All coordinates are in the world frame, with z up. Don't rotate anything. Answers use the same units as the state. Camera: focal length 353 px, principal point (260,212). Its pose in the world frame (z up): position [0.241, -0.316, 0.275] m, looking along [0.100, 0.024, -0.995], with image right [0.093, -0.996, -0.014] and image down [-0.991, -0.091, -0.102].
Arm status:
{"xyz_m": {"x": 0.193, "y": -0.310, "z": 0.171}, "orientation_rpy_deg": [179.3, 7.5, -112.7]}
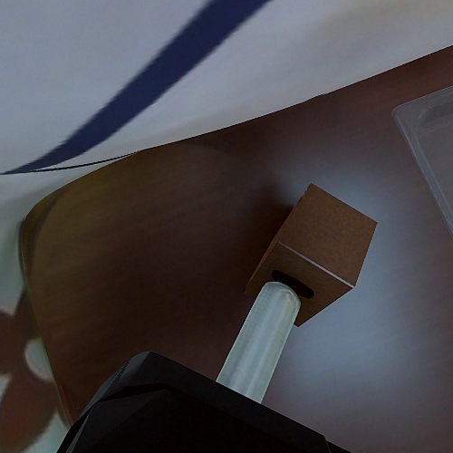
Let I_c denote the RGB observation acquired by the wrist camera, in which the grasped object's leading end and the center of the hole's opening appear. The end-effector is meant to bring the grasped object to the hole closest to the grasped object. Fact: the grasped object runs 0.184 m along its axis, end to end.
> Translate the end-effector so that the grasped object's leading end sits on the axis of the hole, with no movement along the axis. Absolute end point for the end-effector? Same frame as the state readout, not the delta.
{"x": 0.192, "y": -0.312, "z": 0.171}
